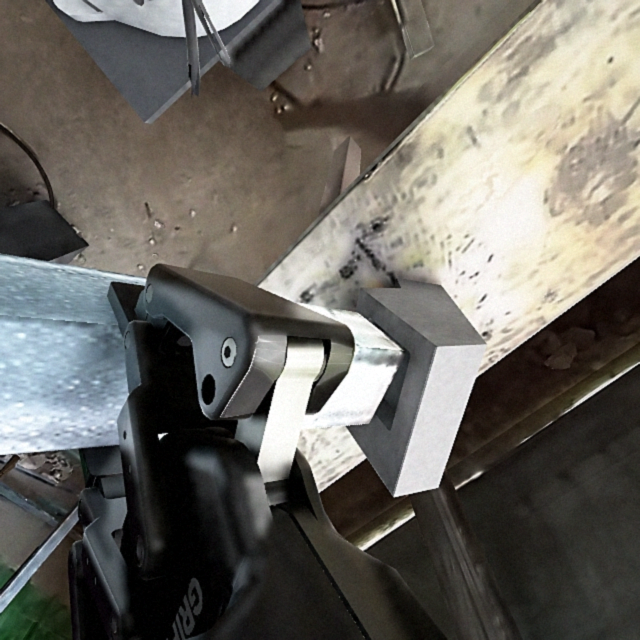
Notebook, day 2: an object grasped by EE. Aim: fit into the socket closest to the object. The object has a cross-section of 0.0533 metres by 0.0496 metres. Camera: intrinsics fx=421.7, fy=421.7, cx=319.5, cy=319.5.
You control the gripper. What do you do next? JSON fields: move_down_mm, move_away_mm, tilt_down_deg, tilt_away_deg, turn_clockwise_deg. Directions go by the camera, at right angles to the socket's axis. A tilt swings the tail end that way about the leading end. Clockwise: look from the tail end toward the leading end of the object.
{"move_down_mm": 4.6, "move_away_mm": 1.4, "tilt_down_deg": 4, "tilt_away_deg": 18, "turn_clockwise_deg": -4}

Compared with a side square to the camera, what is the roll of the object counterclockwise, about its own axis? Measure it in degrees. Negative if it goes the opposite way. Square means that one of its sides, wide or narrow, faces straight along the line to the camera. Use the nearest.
-32
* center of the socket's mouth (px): (379, 372)
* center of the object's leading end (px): (361, 366)
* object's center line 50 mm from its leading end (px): (299, 363)
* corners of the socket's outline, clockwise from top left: (368, 316), (411, 353), (390, 432), (353, 387)
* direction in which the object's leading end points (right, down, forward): [0.75, 0.10, 0.65]
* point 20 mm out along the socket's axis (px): (351, 374)
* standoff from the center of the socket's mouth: 13 mm
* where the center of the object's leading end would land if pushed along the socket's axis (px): (379, 365)
